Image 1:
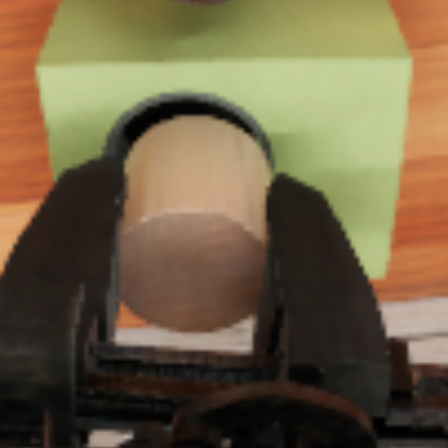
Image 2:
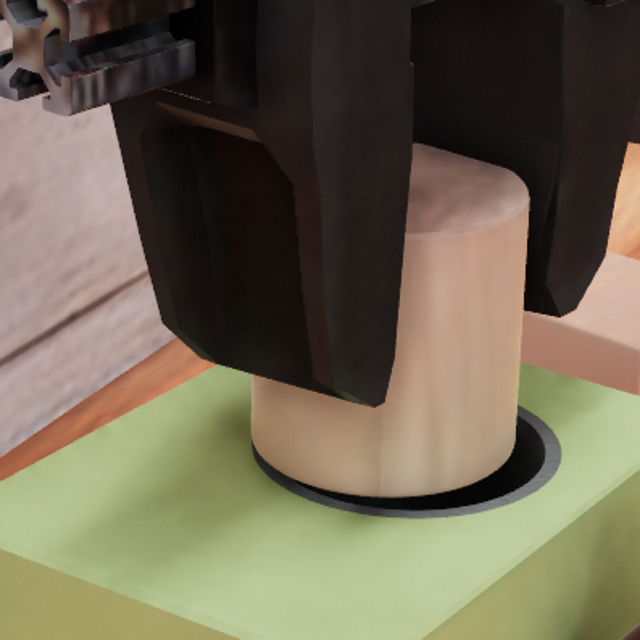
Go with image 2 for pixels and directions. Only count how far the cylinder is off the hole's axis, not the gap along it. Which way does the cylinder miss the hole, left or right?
left
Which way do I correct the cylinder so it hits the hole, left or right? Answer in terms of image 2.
right
